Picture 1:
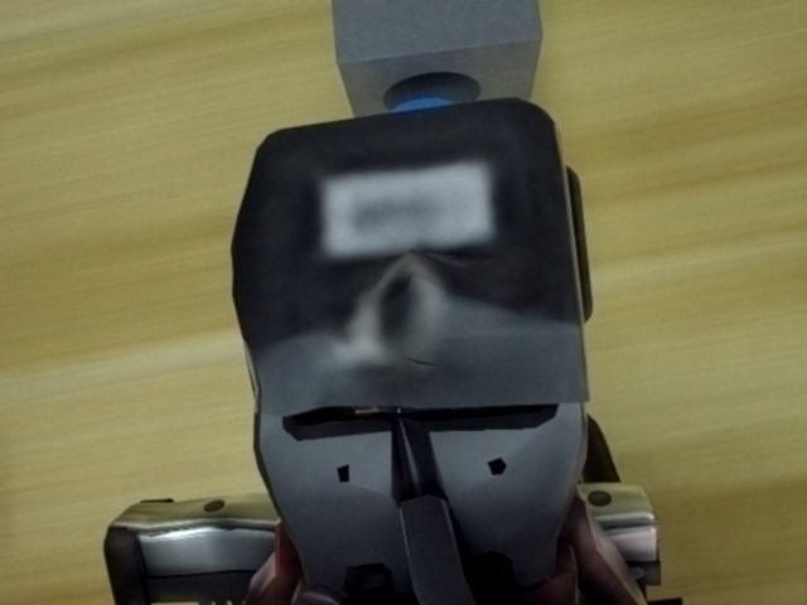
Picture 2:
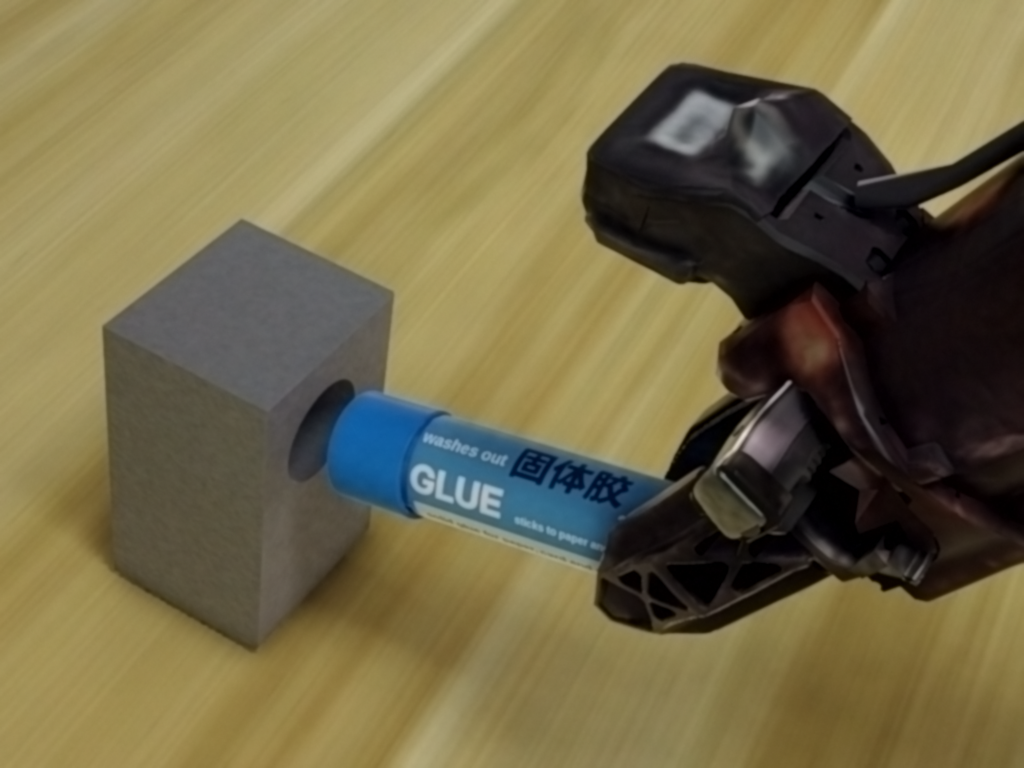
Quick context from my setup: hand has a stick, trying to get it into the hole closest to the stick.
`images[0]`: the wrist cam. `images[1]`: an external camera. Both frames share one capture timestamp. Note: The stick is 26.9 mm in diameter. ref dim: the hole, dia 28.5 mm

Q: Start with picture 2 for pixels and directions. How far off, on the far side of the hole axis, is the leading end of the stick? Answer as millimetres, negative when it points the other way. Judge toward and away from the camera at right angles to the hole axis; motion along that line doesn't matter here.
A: -5
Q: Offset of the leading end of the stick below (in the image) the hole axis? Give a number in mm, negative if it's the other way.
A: -2
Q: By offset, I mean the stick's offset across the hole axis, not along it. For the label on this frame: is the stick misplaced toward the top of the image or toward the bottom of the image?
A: Top
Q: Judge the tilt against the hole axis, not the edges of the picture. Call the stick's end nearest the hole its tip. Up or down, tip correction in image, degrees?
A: Up 8°
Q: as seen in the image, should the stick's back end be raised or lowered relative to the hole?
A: it should be lowered.
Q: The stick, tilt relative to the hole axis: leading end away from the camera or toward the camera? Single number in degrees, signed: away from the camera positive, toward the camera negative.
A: 12
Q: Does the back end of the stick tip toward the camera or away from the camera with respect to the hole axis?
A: toward
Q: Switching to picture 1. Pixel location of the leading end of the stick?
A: x=427, y=128
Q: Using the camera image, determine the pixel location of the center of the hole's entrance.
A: x=432, y=96
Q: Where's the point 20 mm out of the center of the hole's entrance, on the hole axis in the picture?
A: x=439, y=160
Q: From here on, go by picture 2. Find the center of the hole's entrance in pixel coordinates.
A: x=322, y=431
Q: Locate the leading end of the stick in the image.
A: x=359, y=443
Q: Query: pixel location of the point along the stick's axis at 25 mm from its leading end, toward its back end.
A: x=446, y=470
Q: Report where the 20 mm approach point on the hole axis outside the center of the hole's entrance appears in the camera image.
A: x=390, y=466
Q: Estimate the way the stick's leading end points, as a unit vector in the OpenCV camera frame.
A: [-0.85, -0.24, 0.46]
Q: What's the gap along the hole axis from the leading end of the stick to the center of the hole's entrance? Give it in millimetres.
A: 12 mm
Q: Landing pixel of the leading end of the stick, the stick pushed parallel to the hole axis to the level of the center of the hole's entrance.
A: x=317, y=421
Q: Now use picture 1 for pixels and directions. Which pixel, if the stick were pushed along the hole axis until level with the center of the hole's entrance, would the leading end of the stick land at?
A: x=422, y=88
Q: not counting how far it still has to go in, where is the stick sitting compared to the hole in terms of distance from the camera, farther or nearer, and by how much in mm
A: nearer, 5 mm
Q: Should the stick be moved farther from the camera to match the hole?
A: Yes
